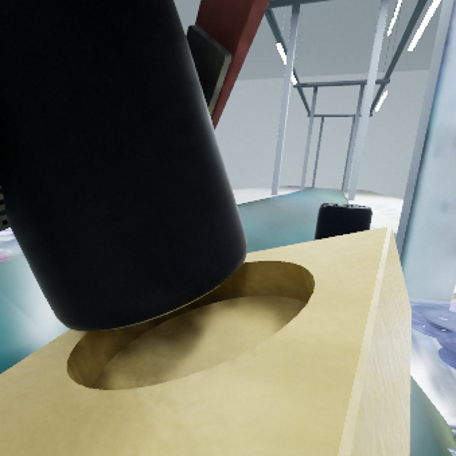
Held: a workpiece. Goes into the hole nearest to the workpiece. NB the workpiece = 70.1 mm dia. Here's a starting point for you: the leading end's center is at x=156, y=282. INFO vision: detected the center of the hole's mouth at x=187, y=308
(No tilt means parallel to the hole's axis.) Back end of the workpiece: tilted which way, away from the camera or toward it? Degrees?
Toward the camera, 4°

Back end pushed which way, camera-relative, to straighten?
Away from the camera.

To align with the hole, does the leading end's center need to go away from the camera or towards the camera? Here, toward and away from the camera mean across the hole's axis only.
towards

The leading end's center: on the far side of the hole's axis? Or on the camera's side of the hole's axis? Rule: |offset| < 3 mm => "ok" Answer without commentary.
far side

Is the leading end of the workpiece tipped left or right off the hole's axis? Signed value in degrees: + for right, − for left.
0

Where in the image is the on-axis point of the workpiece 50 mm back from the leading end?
x=101, y=142

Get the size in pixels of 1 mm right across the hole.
3.5

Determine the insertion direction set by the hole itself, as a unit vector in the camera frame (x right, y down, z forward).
[0.34, 0.92, 0.20]

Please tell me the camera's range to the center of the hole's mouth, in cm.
9.8 cm

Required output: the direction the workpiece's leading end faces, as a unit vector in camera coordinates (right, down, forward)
[0.33, 0.91, 0.26]

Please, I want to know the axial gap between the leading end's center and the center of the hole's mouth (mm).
4.7 mm

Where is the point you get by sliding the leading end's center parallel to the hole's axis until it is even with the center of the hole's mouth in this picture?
x=161, y=294
